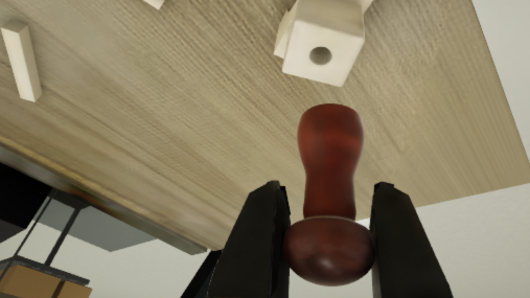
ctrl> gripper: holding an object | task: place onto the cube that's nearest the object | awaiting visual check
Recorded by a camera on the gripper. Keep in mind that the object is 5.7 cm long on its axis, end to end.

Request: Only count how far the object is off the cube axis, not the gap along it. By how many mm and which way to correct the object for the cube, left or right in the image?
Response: 5.1 mm left

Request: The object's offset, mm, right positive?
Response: 5.1 mm

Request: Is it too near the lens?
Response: No

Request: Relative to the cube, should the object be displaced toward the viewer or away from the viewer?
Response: Toward the viewer

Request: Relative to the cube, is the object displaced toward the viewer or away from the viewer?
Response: Away from the viewer

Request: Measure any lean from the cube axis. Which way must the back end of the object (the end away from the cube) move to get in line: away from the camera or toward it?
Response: Toward it

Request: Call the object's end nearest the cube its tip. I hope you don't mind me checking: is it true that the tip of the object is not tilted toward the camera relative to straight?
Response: No
